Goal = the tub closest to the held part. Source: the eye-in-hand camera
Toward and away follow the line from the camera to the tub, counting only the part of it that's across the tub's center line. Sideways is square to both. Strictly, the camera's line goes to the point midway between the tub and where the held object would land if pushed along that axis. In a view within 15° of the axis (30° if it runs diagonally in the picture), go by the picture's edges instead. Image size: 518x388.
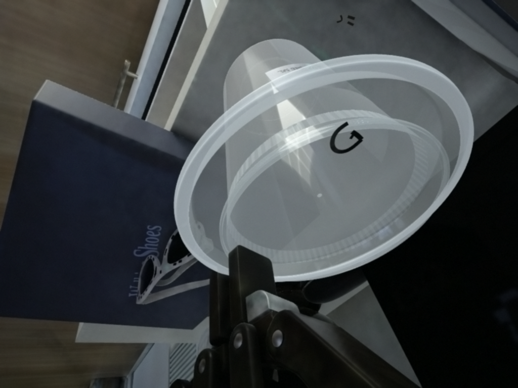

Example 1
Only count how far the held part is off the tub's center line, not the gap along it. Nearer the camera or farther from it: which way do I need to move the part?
Farther from it.

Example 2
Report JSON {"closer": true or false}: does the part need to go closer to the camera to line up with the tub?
{"closer": false}

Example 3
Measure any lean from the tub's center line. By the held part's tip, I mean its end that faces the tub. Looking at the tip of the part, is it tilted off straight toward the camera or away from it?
Toward
